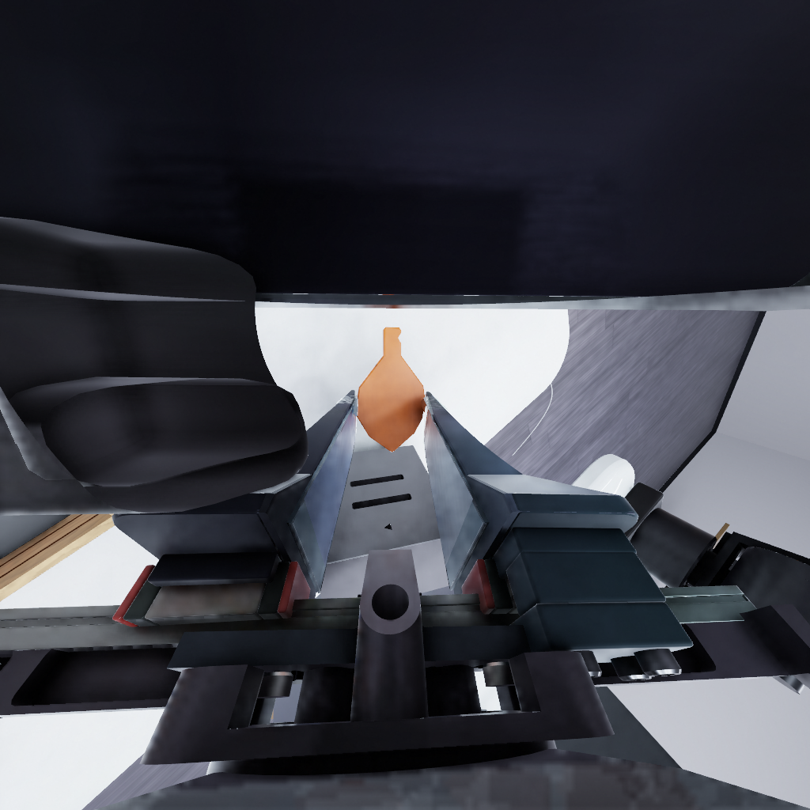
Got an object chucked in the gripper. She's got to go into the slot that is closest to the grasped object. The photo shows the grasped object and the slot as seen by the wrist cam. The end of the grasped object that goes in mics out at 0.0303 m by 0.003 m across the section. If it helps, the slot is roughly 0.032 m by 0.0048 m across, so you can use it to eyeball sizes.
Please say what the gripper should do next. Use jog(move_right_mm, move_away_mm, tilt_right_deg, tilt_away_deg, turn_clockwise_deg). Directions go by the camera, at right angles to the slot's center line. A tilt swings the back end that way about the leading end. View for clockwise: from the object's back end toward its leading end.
jog(-4.7, 1.7, 0, -12, 0)
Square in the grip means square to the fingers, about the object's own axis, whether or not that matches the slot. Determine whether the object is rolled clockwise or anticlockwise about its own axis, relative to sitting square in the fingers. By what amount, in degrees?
12° anticlockwise
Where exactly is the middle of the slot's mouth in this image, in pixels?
[382, 501]
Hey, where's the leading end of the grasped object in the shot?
[391, 451]
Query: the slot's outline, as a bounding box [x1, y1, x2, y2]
[351, 493, 412, 509]
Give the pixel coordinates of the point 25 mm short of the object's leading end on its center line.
[391, 400]
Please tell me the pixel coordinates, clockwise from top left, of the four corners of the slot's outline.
[351, 502], [409, 493], [412, 499], [352, 509]
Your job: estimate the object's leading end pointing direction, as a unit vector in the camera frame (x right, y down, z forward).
[-0.01, 0.98, 0.19]
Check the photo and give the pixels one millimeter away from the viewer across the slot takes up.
1.4
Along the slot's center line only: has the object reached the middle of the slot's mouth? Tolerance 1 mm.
no
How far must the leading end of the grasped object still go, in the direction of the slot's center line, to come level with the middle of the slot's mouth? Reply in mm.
33 mm
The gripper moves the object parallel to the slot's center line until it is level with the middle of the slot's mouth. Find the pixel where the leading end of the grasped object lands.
[391, 503]
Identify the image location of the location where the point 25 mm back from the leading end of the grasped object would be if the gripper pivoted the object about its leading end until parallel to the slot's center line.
[392, 403]
